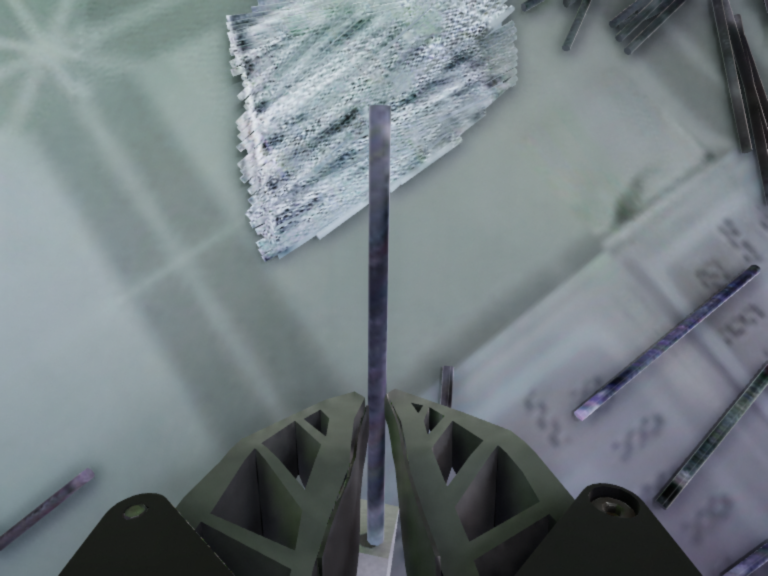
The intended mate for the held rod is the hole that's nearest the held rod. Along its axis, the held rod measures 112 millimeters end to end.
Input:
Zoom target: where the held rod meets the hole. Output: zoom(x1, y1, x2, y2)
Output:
zoom(290, 416, 450, 576)
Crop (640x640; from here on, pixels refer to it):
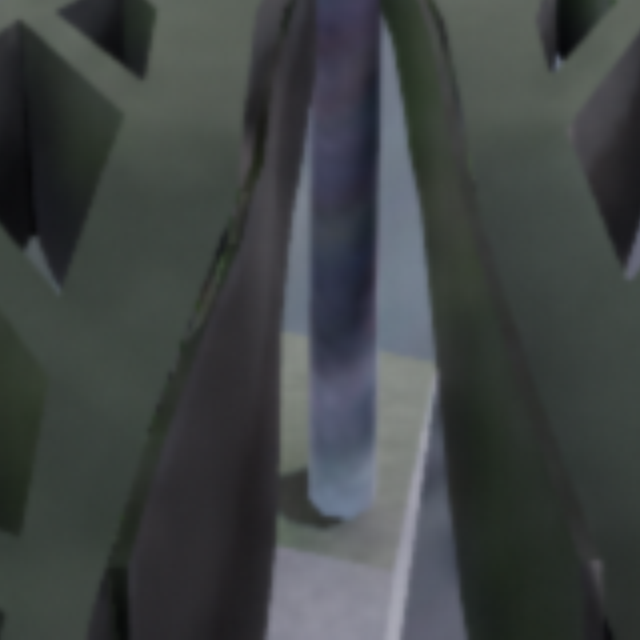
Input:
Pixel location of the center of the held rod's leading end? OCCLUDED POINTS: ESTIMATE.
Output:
(342, 492)
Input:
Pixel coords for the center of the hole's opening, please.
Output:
(315, 497)
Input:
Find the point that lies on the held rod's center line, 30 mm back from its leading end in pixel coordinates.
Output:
(346, 114)
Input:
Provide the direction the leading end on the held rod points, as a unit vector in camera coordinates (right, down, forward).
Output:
[-0.01, 0.96, 0.28]
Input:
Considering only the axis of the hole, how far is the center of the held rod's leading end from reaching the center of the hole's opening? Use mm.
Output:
2.6 mm
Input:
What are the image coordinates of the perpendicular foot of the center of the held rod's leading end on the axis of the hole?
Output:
(319, 463)
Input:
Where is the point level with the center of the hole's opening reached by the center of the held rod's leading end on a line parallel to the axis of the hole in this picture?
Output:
(338, 527)
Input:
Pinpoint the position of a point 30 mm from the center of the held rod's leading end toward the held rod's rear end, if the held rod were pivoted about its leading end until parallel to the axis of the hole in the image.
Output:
(396, 81)
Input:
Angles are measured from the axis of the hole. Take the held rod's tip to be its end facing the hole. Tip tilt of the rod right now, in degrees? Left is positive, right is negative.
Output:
-6°
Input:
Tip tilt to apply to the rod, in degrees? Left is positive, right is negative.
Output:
+6°
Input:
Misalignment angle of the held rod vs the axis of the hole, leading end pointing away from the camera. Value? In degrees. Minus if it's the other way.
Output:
9
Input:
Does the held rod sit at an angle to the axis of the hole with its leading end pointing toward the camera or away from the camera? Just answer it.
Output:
away
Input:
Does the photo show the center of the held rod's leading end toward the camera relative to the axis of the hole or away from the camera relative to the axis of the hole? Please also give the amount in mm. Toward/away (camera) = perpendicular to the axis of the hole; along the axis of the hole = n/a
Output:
toward, 2.7 mm
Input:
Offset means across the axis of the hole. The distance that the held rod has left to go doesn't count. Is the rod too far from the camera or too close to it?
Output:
Too close to the camera, by 2.7 mm.
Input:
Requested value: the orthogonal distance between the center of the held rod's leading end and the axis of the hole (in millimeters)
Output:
3.3 mm
